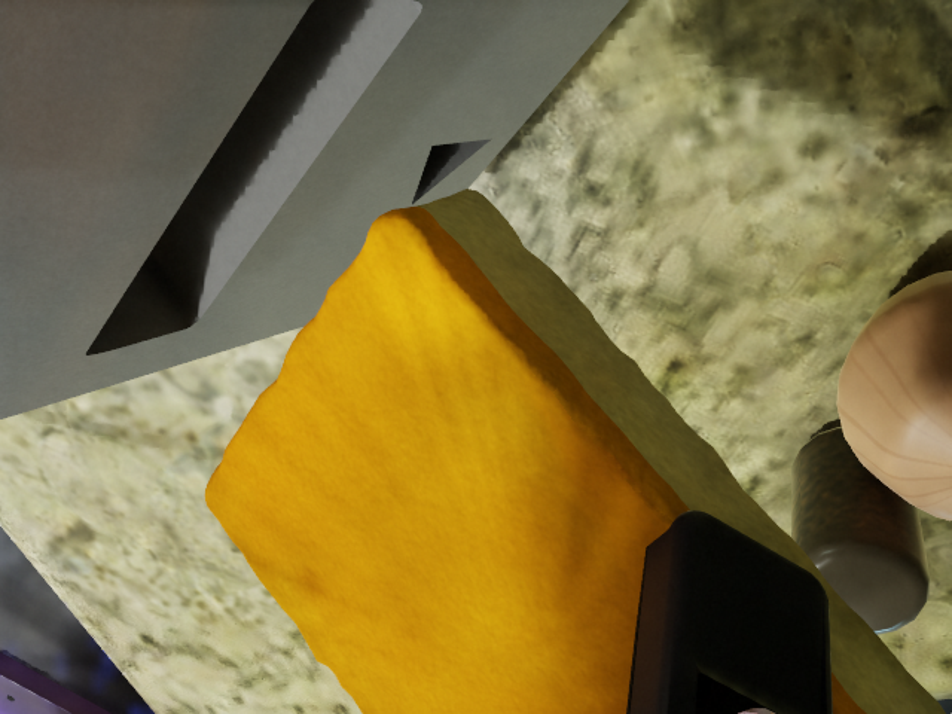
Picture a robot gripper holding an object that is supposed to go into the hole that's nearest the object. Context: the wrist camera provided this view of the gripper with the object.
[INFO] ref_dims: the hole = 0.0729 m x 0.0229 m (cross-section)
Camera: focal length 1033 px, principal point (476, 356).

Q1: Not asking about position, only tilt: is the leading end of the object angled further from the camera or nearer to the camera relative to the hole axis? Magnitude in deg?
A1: 1° further
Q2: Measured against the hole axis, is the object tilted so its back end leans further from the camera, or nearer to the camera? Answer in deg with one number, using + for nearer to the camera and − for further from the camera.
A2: +1
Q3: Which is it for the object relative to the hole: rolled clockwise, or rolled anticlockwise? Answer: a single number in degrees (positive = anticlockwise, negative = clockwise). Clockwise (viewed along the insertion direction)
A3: +5
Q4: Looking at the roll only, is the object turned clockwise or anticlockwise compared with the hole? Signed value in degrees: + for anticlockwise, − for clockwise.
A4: +5
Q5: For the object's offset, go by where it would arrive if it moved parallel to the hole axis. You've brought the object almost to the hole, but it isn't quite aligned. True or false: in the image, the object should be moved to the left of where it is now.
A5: False
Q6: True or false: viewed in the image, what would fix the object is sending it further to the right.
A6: True
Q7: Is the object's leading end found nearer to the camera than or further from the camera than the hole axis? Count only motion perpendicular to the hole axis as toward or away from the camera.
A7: further
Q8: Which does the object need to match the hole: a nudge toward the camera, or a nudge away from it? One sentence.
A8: It needs a nudge toward the camera.
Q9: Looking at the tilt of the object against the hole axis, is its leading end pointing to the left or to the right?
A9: left
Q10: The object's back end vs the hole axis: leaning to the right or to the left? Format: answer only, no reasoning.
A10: right
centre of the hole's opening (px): (243, 192)
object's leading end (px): (317, 346)
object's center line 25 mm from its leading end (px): (422, 474)
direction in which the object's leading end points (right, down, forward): [-0.64, -0.75, 0.19]
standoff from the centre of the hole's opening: 22 mm
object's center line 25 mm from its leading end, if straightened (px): (416, 478)
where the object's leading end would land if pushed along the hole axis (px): (233, 233)
